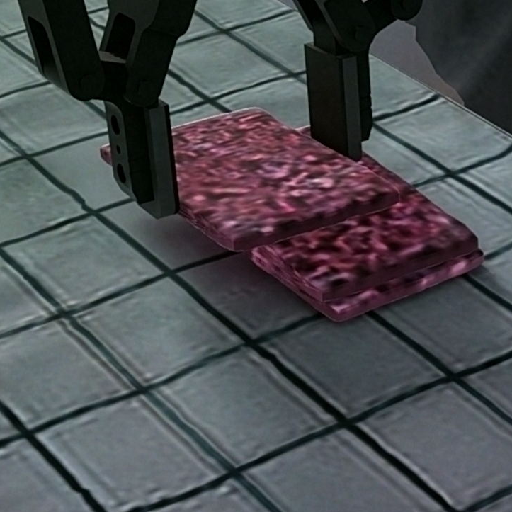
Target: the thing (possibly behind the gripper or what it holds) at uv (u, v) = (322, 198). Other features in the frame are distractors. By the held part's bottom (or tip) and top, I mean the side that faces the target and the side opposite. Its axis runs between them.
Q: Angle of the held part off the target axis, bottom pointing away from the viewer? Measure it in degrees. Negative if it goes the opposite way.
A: -7
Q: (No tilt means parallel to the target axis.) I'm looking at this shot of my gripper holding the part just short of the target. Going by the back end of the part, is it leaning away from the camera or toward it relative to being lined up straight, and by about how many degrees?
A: Away from the camera, 7°
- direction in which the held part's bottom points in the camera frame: [0.09, 0.91, 0.42]
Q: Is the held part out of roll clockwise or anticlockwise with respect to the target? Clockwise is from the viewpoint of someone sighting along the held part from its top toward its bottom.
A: clockwise
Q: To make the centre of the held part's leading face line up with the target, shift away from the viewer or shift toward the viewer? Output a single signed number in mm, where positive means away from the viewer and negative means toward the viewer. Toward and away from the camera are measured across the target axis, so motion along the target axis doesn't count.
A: +2
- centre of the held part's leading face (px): [245, 181]
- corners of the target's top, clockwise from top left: [171, 162], [324, 119], [485, 236], [319, 292]
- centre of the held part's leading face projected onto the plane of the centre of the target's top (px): [245, 201]
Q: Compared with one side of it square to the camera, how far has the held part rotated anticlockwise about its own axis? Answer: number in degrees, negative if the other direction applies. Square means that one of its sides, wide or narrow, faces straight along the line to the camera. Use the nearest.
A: +26
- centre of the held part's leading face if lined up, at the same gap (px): [322, 178]
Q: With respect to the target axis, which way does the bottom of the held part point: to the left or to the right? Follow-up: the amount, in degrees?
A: right, 4°
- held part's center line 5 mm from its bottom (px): [243, 166]
